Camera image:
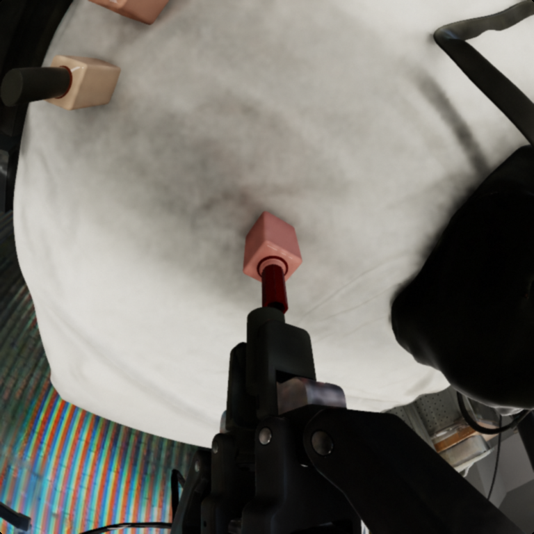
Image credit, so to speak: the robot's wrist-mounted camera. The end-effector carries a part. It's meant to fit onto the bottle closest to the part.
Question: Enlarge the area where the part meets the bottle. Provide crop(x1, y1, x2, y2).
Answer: crop(230, 280, 330, 380)
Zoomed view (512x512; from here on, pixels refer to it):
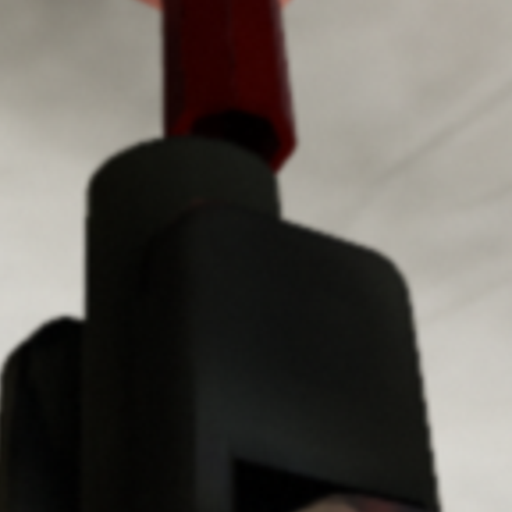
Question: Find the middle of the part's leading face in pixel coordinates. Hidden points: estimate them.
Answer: (182, 194)
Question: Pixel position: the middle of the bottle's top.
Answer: (230, 145)
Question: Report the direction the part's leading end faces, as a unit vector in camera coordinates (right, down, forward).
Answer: [-0.03, -0.66, 0.75]
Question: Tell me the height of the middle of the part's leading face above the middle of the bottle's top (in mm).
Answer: 10.0 mm
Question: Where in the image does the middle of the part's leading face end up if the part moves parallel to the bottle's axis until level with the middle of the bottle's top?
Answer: (180, 115)
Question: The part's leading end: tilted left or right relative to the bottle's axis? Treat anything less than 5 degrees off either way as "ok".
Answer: ok
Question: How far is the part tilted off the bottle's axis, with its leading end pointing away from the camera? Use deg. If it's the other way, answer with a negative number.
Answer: -5
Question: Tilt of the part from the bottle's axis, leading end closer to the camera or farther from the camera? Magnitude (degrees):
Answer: closer, 5 degrees
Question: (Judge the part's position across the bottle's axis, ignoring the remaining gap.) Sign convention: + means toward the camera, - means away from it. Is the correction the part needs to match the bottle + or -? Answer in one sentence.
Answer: The correction is -.
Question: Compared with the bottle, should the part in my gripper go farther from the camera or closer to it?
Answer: It should go farther from the camera.
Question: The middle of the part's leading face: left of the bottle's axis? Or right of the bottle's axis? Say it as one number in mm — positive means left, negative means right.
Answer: 4.6
